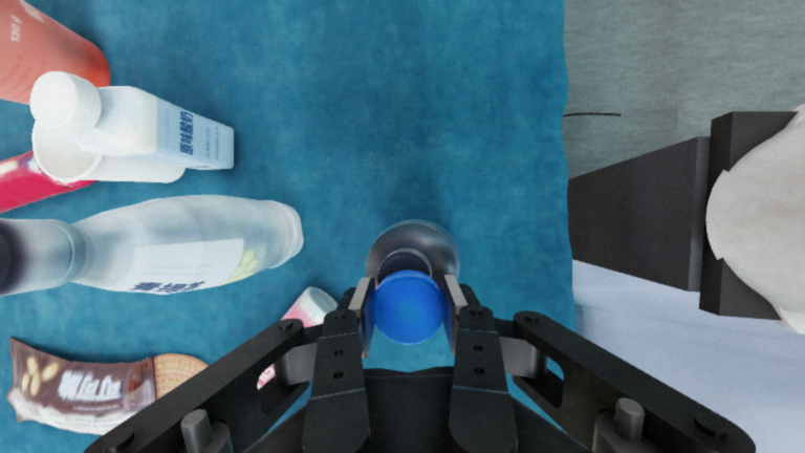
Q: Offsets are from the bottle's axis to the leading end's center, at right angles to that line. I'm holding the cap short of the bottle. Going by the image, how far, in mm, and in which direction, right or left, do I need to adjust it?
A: 2.7 mm, left
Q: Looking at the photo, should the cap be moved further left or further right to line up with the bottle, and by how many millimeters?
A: Further left, 2.7 mm
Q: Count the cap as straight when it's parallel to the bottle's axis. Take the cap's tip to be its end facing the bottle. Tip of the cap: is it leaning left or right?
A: Left.
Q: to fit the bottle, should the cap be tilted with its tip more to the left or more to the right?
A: right
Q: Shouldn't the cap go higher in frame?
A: Yes
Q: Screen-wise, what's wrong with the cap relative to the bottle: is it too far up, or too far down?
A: It's too far down on the screen.
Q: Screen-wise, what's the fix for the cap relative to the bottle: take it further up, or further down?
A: Take it further up on the screen.
